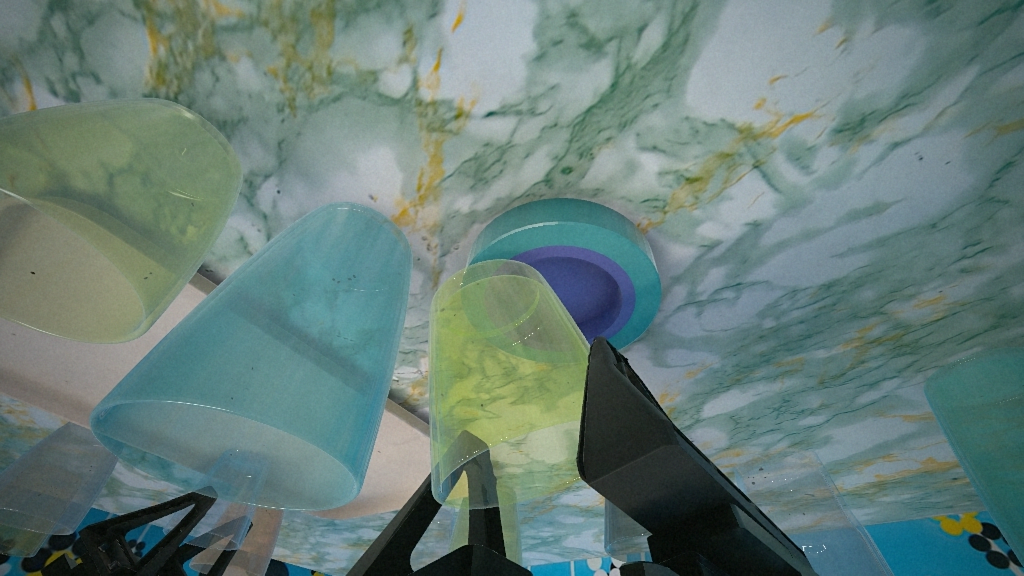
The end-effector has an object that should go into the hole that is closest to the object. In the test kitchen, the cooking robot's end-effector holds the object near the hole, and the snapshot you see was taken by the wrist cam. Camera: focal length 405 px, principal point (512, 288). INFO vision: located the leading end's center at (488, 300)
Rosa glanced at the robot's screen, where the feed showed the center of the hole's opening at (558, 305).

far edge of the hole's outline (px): (552, 344)
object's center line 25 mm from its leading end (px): (502, 343)
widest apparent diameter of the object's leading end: 116 px
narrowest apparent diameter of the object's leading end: 73 px
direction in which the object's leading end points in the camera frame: [-0.27, -0.72, 0.64]
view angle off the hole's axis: 46°
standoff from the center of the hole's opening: 9.3 mm
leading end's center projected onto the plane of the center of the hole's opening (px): (490, 286)
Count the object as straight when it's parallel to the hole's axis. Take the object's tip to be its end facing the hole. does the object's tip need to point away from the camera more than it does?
yes
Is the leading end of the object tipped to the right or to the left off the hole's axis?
left
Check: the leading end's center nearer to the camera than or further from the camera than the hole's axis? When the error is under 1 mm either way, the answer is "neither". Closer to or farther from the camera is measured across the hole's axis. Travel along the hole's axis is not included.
nearer
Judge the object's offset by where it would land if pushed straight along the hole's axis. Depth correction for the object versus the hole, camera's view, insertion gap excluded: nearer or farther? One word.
farther
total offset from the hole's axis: 35.2 mm
